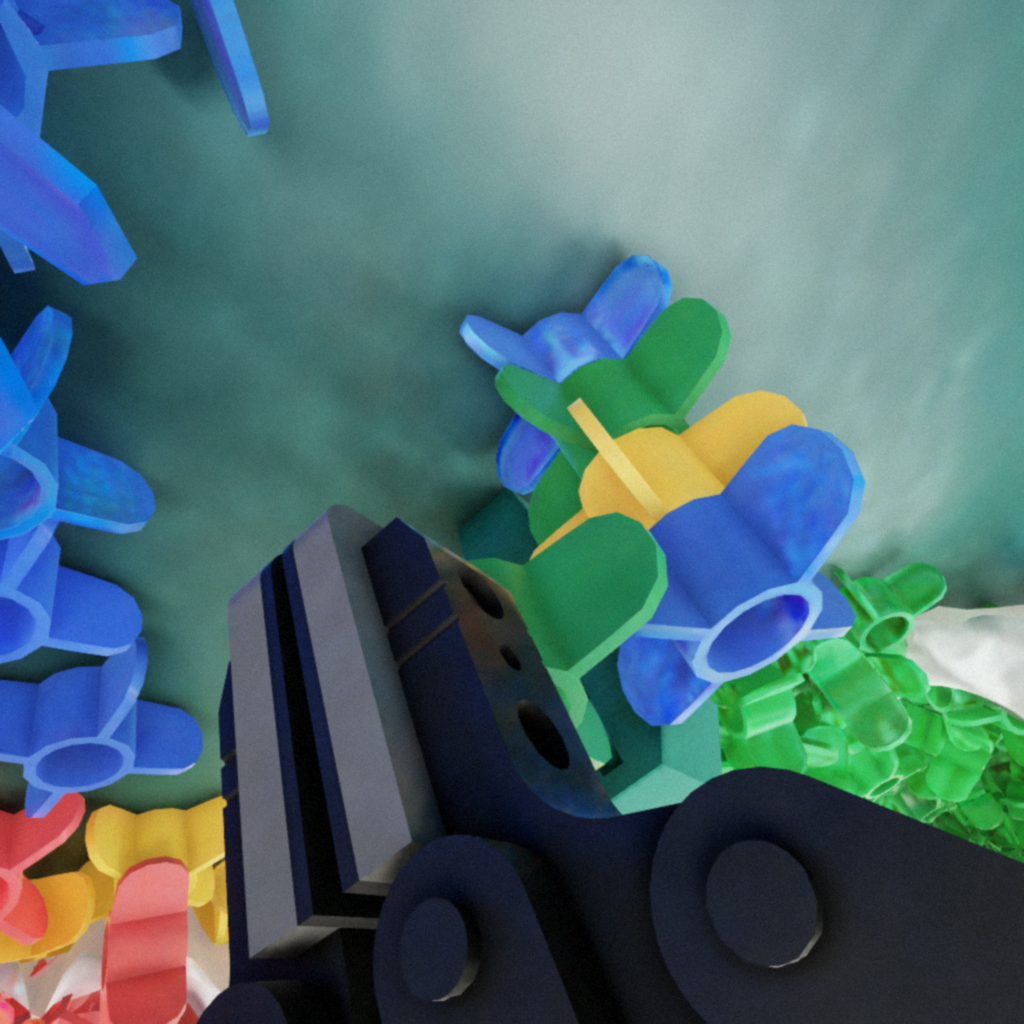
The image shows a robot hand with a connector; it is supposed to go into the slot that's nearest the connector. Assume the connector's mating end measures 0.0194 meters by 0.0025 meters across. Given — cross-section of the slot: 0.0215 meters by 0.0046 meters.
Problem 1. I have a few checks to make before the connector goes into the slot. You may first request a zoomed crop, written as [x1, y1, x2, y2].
[460, 570, 780, 890]
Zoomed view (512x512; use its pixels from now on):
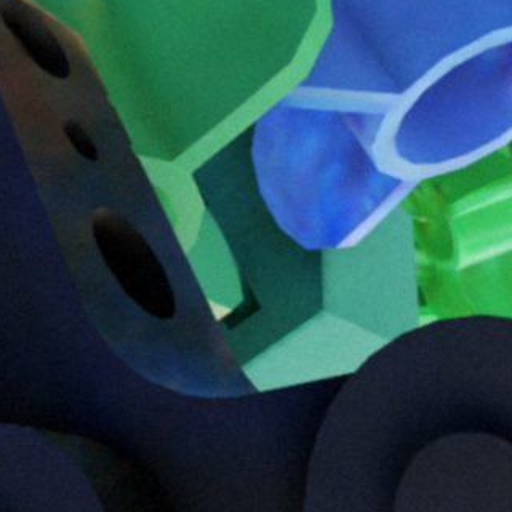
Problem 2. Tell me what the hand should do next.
Tilt the connector's rear end 3 deg toward the bottom of the picture and 5 deg to the near side, pivoting on its leading end. Move the connector 0.9 mm toward the top of the picture and 13.3 mm to the far side. Then push it straight in.
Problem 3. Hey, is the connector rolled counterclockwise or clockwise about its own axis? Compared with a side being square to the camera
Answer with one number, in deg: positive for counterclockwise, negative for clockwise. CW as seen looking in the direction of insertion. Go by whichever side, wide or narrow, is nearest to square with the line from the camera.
-31
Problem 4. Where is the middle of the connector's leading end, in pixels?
(218, 256)
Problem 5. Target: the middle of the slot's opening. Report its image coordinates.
(205, 239)
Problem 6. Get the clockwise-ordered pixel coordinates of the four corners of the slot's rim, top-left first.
(155, 178), (183, 157), (261, 308), (229, 331)
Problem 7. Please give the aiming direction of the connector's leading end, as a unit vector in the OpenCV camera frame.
[0.60, 0.51, 0.62]
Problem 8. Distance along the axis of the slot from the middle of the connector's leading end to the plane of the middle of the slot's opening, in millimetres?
17.8 mm
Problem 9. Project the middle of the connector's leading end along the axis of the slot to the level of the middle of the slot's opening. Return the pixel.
(295, 292)
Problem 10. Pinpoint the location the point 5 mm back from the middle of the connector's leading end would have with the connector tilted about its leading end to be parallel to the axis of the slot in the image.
(194, 244)
